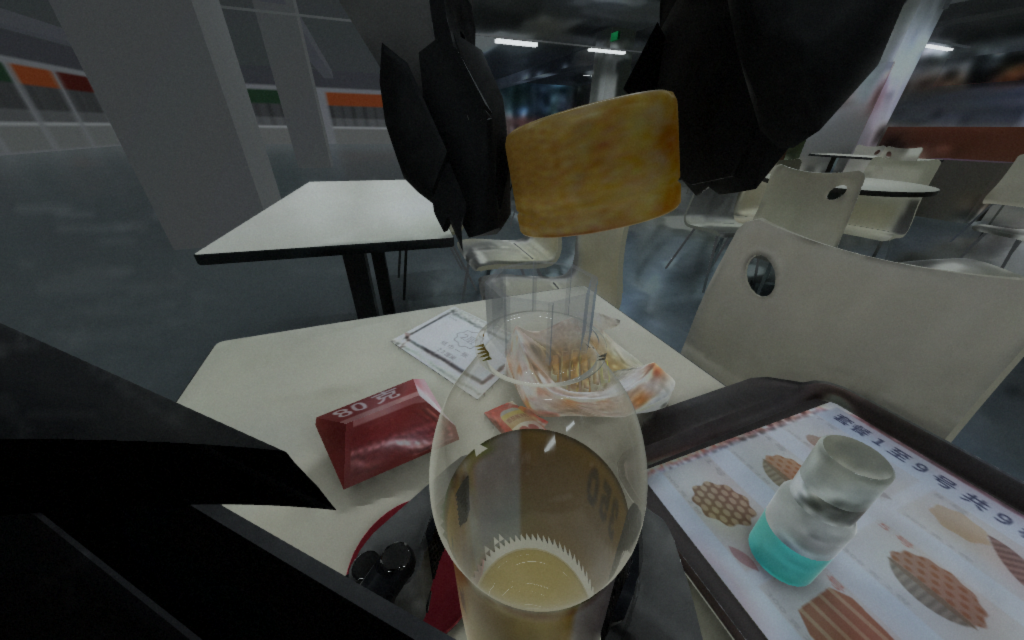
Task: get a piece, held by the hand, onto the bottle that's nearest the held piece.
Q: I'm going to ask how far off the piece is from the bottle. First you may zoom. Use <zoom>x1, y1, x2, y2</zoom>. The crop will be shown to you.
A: <zoom>430, 70, 770, 410</zoom>
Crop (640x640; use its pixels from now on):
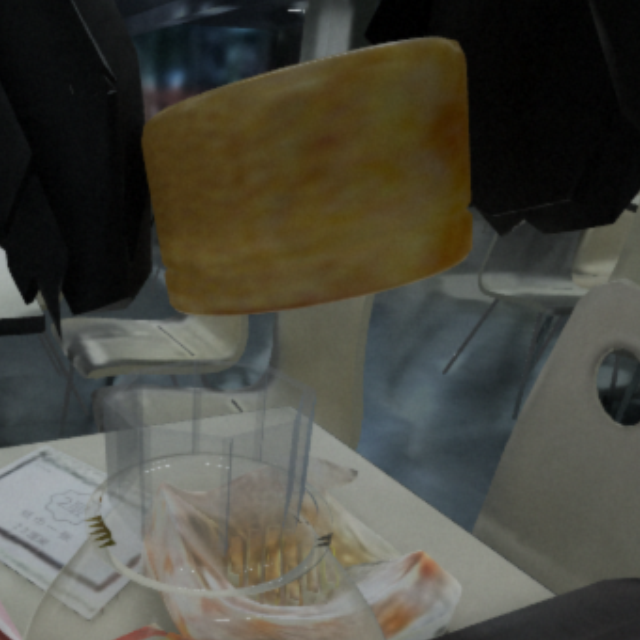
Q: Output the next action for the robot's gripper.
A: Tilt the piece's back end 12.7° right and 4.0° toward the camera, pivoting on its lower end. Move the piece 9.6 mm left and 2.0 mm toward the camera. Then slide it straight on.
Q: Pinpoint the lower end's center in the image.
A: (311, 277)
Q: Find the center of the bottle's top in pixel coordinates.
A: (210, 394)
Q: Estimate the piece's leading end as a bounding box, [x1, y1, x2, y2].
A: [170, 243, 471, 317]
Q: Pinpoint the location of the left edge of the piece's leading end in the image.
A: (172, 303)
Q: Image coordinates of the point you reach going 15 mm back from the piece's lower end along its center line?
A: (293, 111)
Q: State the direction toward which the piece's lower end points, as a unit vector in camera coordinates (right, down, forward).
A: [0.21, 0.89, 0.40]
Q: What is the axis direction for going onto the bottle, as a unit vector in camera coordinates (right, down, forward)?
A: [0.00, 0.87, 0.50]
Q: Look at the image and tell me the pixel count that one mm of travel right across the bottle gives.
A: 9.0
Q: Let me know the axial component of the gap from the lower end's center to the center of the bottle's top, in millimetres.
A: 12.6 mm
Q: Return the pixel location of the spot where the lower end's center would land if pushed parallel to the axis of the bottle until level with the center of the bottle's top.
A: (297, 392)
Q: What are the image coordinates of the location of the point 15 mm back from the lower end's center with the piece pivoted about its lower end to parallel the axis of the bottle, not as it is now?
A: (331, 105)
